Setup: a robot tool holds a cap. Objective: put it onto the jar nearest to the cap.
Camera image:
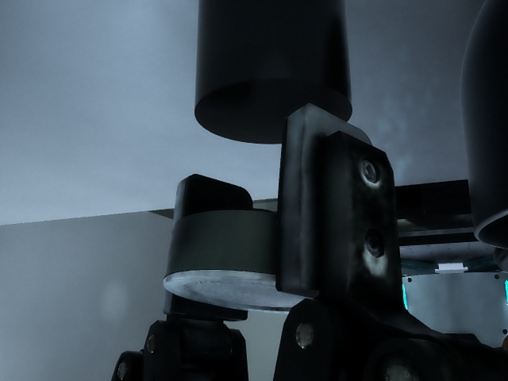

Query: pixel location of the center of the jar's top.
(272, 116)

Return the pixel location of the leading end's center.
(260, 242)

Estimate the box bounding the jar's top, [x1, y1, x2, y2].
[194, 78, 352, 144]

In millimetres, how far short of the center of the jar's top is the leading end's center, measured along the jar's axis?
33.0 mm

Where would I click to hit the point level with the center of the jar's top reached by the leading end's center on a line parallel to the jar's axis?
(259, 110)

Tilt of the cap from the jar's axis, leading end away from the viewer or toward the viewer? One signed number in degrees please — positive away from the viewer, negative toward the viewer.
8.6

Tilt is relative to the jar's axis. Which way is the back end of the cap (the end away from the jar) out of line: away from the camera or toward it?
Toward it

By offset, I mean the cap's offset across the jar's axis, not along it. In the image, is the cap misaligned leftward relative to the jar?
Yes

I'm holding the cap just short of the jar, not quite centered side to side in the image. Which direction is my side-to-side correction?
Rightward.

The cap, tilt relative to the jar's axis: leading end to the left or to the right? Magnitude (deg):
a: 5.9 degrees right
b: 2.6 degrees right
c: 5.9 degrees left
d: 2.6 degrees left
a

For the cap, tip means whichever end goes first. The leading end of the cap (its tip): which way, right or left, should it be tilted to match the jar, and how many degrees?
Left, 5.9°

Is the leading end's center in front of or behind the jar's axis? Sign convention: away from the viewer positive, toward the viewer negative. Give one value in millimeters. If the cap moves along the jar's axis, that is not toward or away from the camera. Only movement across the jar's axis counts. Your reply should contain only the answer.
-4.0

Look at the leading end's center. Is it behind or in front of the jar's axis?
In front
